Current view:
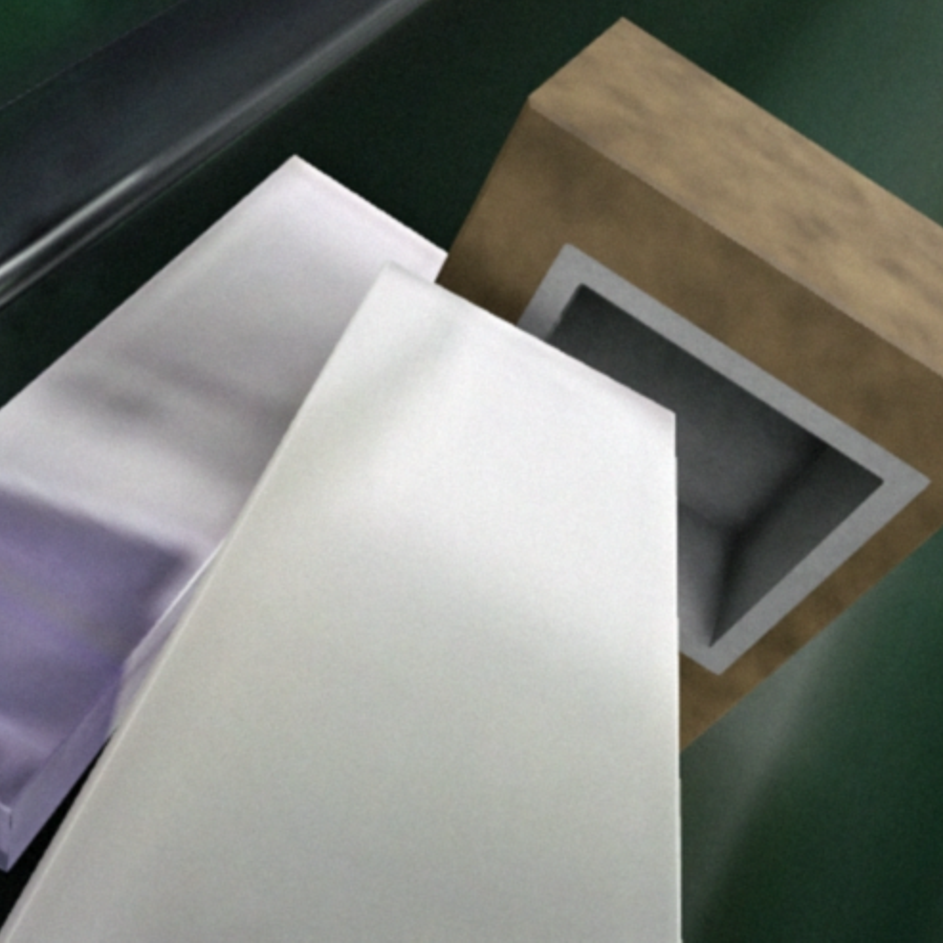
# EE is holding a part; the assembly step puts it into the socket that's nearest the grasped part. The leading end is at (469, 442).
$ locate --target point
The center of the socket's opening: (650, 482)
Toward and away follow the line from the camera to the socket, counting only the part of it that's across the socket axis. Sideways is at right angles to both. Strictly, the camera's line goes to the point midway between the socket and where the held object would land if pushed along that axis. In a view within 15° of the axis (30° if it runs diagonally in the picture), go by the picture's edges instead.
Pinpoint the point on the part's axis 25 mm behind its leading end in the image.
(439, 543)
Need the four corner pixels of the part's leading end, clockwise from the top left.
(386, 257), (676, 414), (537, 594), (277, 467)
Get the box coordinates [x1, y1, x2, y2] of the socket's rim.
[453, 281, 885, 649]
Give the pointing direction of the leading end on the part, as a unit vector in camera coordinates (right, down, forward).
[0.10, -0.52, 0.85]
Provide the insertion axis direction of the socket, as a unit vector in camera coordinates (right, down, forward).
[0.32, -0.52, 0.80]
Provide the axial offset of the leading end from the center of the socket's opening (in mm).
8.2
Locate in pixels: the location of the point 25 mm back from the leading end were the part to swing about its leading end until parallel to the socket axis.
(400, 541)
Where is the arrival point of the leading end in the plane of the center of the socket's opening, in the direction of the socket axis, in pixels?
(488, 414)
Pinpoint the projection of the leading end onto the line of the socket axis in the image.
(637, 513)
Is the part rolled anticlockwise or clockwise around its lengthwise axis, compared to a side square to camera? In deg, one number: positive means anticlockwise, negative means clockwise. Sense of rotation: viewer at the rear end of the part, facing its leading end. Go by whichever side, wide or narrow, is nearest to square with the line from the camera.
-13
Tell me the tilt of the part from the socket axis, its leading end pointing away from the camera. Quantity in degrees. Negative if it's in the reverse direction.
7
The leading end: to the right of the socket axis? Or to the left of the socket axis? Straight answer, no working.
left
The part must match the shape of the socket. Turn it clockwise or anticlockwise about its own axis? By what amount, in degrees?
1 degree anticlockwise
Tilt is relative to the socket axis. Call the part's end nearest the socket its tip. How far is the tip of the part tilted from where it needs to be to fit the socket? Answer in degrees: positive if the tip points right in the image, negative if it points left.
-12°
